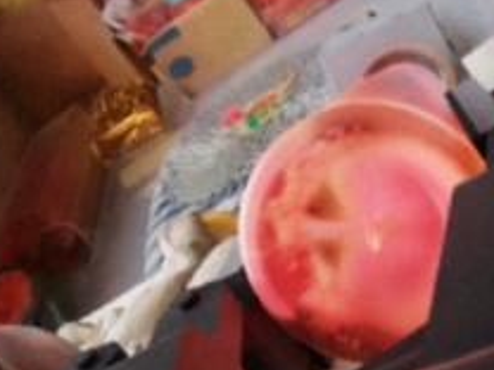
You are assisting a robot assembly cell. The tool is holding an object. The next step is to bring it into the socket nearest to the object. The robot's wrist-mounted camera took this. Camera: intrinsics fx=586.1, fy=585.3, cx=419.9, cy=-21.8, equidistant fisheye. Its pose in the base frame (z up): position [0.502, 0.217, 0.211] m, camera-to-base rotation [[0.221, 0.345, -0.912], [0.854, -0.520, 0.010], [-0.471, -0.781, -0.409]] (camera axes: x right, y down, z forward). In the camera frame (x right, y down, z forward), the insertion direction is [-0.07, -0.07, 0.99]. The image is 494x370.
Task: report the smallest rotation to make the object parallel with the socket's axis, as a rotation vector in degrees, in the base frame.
[1, 12, -2]
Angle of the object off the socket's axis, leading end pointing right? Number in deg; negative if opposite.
2
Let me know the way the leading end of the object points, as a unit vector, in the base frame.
[-0.86, -0.06, -0.50]
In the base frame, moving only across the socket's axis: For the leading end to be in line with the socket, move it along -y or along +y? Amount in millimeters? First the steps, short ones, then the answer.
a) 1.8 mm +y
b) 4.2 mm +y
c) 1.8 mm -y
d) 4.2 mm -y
Move right ≈ 0.3 mm, along [0.10, 0.93, -0.36]
Move farther from the camera ≈ -4.0 mm, along [0.30, -0.37, -0.88]
y: 0.3 × 0.93 + -4.0 × -0.37 = 1.8 mm
=> a
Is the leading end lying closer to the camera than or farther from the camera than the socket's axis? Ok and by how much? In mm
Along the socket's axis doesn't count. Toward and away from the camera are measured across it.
4.0 mm farther
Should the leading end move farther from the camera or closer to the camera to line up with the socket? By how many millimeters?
4.0 mm closer
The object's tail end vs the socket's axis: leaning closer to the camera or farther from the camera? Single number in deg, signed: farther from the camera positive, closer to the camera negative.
-12
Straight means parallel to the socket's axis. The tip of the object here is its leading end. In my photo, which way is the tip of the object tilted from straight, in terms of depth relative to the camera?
Away from the camera
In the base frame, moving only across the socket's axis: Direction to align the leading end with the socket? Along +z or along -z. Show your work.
Move right ≈ 0.3 mm, along [0.10, 0.93, -0.36]
Move farther from the camera ≈ -4.0 mm, along [0.30, -0.37, -0.88]
z: 0.3 × -0.36 + -4.0 × -0.88 = 3.4 mm
=> +z
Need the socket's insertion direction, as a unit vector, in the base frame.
[-0.95, -0.02, -0.32]
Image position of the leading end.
[405, 104]
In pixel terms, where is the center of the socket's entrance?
[404, 90]
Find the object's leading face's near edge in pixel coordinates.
[398, 63]
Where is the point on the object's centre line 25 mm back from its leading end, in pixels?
[404, 109]
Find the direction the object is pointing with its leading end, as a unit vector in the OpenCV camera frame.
[0.00, 0.12, 0.99]
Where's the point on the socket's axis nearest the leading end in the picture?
[405, 95]
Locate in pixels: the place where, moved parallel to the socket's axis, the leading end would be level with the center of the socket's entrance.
[404, 98]
